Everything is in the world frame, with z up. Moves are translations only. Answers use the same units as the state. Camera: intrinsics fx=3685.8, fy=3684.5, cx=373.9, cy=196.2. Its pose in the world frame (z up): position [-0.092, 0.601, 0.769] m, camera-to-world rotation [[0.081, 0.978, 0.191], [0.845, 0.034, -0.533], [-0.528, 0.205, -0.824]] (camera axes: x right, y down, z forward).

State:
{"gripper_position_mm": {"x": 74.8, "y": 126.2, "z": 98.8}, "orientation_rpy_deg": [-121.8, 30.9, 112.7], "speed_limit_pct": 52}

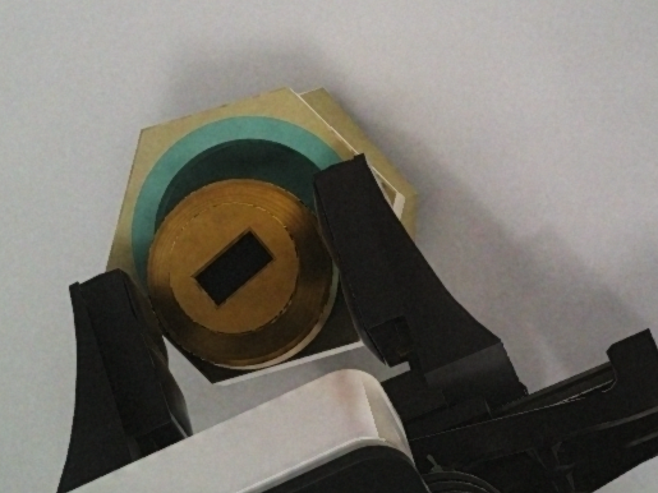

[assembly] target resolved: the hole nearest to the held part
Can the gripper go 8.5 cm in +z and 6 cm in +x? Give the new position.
{"x": 134.8, "y": 126.2, "z": 183.8}
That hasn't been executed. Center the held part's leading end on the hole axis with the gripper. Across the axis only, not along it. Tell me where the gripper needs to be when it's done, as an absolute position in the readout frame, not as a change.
{"x": 65.4, "y": 126.0, "z": 96.0}
